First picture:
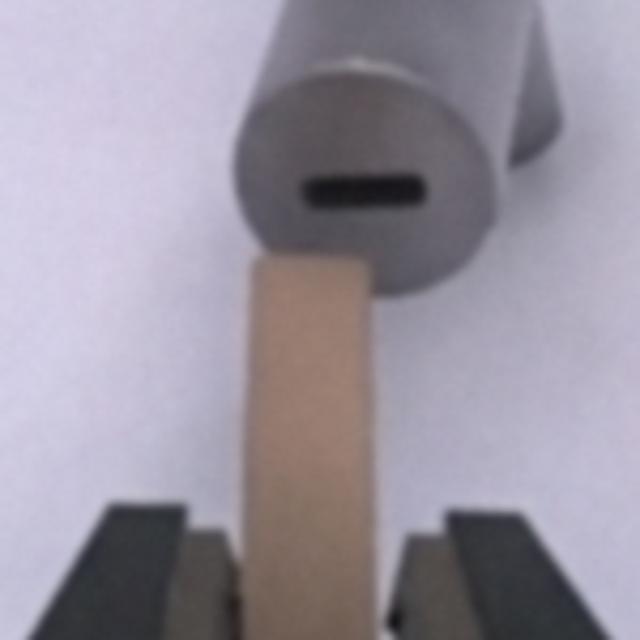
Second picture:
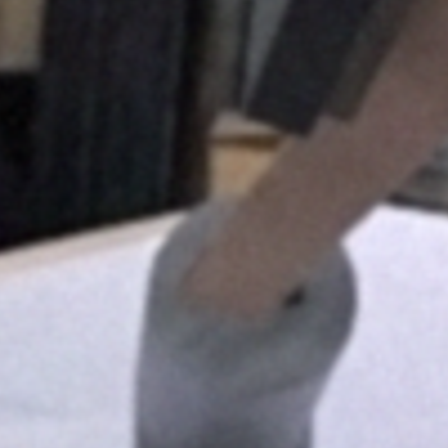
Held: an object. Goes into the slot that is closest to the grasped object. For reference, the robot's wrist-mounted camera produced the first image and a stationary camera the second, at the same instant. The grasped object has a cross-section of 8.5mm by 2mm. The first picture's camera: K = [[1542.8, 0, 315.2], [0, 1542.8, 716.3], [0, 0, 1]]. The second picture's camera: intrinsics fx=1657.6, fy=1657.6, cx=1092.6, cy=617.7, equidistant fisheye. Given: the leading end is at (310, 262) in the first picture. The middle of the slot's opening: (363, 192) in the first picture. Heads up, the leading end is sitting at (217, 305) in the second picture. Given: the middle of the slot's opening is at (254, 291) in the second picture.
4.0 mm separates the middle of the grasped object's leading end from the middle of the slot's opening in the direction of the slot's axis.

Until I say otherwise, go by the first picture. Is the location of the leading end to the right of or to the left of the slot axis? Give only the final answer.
left
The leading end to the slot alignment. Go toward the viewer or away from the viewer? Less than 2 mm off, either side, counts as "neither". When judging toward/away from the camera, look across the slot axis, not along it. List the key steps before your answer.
The first picture: leading end at (310, 262), slot at (363, 192)
The second picture: leading end at (217, 305), slot at (254, 291)
Let g be the gap along the axis, d the offset away from the first picture's camera, and s the offset to the right in the first picture
s ≈ -2.3 mm
In the first picture it looks 5.5 mm out along the axis: 0.6 g + 0.8 d + 0.01 s = 5.5
In the second picture it looks -2.0 mm out along the axis: 0.37 g - 0.92 d - 0.07 s = -2.0
Solving: g = 4.0 mm, d = 3.9 mm
Answer: toward
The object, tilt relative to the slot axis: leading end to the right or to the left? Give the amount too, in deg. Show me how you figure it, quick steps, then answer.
Leading end at (310, 262)
30 mm back along its center line: (308, 596)
If it were straight, that would be at (222, 582)
The difference has a component of 87.2 px to the right
At about 16.7 px/mm, that's 87.2 / 16.7 = 5.2 mm
Its rear end leans asin(5.2 / 30) = 10° that way, so its leading end points to the left
Answer: left, 10 degrees
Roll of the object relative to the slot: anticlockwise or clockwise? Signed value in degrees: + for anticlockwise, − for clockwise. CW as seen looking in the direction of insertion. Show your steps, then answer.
Across its leading end, its midline runs from (250, 259) to (369, 265)
Matched to the slot, that would run from (251, 270) to (369, 254)
So it's rolled about 13° clockwise
Answer: -13
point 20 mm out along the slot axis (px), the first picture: (313, 387)
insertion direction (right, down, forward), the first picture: [0.17, -0.81, 0.57]
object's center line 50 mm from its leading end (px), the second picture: (445, 52)
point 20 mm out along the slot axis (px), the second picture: (285, 196)
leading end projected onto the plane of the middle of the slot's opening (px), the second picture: (213, 322)
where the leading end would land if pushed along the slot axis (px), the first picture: (319, 227)
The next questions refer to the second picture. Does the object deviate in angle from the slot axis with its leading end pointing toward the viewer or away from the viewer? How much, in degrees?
0 degrees
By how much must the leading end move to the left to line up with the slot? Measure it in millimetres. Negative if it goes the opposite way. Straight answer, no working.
-2.7
